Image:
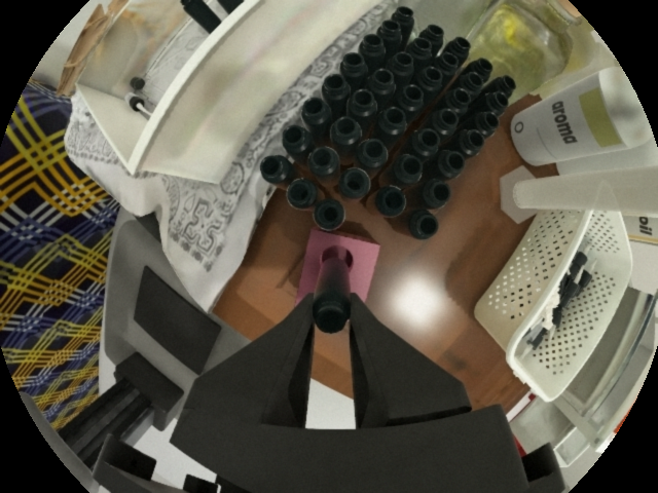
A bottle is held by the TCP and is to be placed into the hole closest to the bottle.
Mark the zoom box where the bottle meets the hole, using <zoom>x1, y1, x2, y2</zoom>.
<zoom>280, 230, 400, 350</zoom>
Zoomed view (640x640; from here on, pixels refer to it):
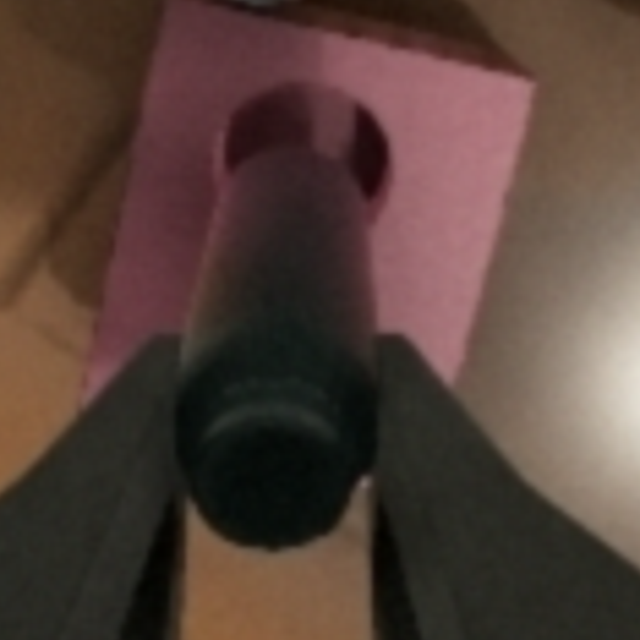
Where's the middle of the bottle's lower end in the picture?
(291, 216)
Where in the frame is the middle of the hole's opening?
(302, 170)
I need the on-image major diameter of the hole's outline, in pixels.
180 px
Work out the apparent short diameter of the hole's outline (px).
175 px
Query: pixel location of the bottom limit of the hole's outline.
(302, 257)
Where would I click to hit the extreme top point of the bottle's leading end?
(291, 143)
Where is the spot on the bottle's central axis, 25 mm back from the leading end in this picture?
(285, 295)
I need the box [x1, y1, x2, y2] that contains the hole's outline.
[213, 81, 392, 257]
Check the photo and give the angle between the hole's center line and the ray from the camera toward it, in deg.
12 degrees
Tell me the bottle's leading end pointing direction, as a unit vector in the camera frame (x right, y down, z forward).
[0.05, -0.23, 0.97]
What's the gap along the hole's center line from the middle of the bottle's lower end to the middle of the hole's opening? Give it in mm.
Can't tell exactly when looking along the axis: about 0 to 8 mm. A side view would help.
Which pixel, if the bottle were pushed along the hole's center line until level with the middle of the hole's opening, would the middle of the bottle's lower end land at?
(293, 207)
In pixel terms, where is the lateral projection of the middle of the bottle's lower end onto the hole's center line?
(301, 179)
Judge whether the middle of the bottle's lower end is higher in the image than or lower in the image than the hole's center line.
lower
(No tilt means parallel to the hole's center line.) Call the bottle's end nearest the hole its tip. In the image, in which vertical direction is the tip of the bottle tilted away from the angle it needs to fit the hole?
Up
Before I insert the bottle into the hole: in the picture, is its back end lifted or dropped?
Dropped
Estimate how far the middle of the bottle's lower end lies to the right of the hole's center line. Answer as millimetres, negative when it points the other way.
-1.2
